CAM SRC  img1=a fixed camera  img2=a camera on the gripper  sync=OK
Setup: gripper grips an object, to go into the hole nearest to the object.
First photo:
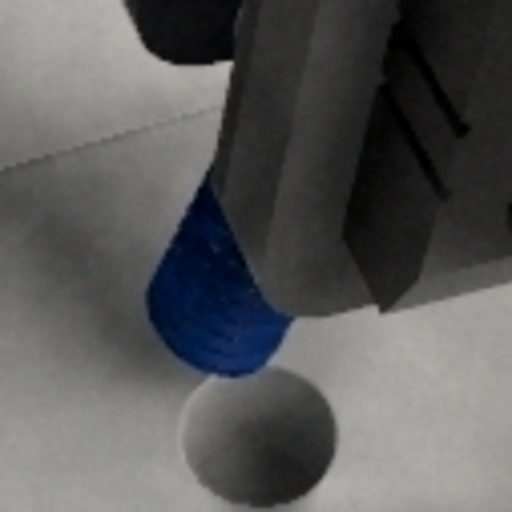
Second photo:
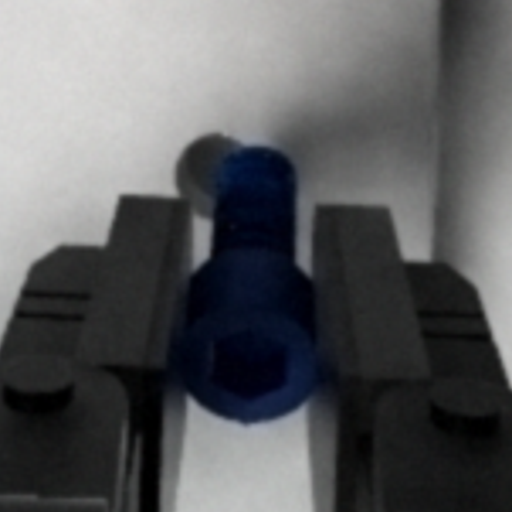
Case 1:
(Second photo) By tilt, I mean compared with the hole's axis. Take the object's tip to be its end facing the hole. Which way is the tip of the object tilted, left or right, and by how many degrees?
Left, 2.0 degrees

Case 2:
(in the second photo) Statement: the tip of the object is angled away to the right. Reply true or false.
false

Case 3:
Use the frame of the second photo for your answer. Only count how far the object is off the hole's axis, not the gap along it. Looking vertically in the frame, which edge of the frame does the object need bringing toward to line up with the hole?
The bottom edge

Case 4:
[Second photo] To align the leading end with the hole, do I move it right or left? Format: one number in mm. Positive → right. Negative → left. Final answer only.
-4.5

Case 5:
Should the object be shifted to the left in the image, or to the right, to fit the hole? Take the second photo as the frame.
It should be shifted to the left.

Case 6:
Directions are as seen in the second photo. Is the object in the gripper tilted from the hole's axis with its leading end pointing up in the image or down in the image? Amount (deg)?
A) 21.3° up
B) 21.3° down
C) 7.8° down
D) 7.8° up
A

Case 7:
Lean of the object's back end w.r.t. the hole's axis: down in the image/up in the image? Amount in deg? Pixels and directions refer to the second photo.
Down, 21.3°
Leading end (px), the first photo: (209, 323)
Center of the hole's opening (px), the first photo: (258, 432)
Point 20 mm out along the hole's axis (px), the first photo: (278, 229)
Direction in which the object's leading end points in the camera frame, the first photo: [-0.38, 0.80, 0.46]
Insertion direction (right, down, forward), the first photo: [-0.07, 0.75, 0.66]
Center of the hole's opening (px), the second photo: (217, 177)
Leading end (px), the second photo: (256, 176)
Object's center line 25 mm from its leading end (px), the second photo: (249, 341)
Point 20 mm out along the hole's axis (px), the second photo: (198, 226)
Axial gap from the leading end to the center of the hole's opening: 5.5 mm
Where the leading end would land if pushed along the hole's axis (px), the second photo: (260, 164)
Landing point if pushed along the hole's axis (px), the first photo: (206, 375)
